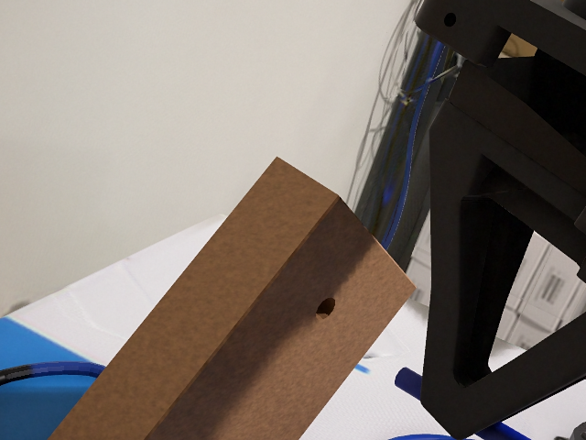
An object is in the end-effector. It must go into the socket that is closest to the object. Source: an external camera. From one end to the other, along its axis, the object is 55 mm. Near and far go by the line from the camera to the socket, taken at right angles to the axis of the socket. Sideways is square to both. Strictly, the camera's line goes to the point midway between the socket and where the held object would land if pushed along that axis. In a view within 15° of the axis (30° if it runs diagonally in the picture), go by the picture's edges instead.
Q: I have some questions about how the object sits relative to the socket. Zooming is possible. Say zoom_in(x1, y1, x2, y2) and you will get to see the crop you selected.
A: zoom_in(260, 240, 460, 440)
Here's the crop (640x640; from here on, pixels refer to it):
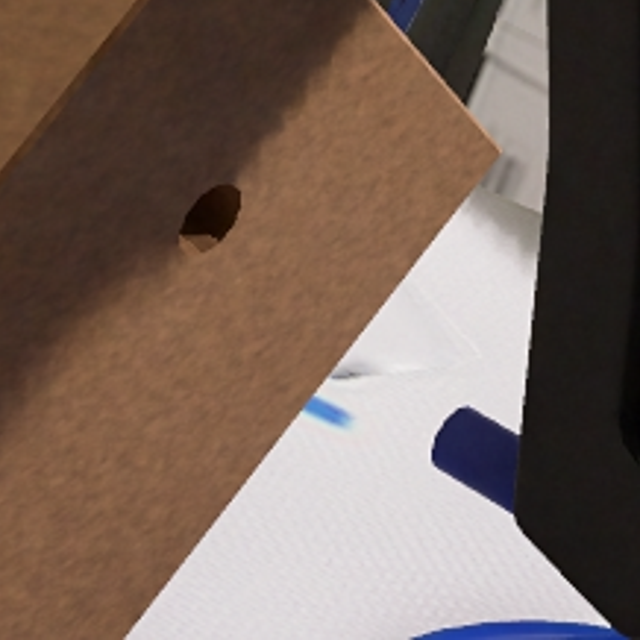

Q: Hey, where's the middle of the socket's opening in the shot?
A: [210, 219]

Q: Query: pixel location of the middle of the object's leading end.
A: [454, 438]

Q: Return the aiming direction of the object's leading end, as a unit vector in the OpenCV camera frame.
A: [-0.68, -0.32, 0.66]

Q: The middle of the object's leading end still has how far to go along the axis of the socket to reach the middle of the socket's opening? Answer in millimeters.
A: 33 mm

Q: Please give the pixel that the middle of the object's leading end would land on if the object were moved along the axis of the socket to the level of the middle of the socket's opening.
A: [194, 233]

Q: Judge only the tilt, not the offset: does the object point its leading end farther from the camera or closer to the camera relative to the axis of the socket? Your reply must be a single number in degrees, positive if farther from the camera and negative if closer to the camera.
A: +4.2

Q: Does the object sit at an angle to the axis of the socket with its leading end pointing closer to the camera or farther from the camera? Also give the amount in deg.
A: 4.2° farther

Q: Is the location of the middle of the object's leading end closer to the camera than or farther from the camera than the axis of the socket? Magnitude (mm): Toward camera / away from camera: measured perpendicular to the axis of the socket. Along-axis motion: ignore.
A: 1 mm closer

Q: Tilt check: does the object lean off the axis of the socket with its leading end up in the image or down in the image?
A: Down

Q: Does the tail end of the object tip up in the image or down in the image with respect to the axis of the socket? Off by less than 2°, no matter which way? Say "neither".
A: Up
